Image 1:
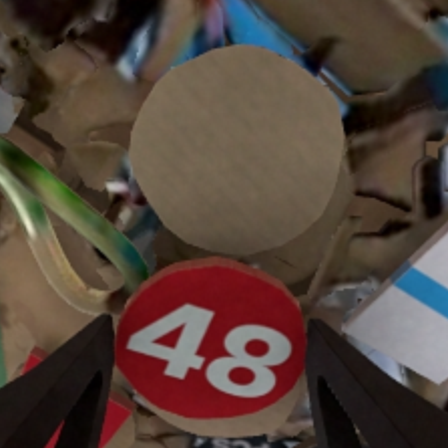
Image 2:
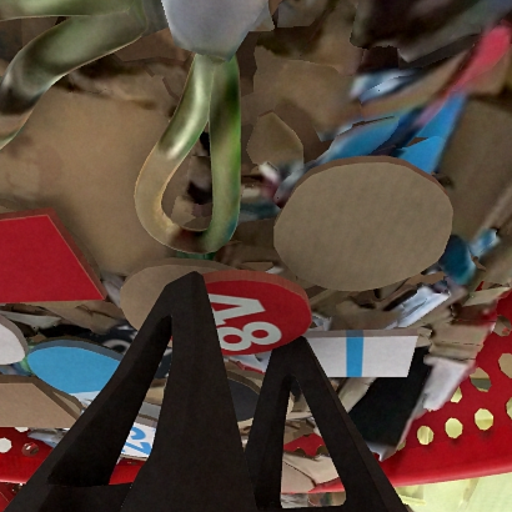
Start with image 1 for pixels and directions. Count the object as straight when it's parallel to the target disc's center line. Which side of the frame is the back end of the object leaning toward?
Right
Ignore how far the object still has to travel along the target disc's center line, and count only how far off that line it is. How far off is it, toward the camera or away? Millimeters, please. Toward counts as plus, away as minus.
+22.1 mm
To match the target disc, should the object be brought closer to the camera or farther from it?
Farther
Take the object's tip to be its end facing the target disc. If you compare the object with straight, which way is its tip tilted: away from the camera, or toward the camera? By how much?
Away from the camera, 2 degrees
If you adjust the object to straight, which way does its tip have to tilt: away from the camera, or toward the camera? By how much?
Toward the camera, 2 degrees
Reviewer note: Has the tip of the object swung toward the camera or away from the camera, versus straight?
The tip has swung 2° away from the camera.
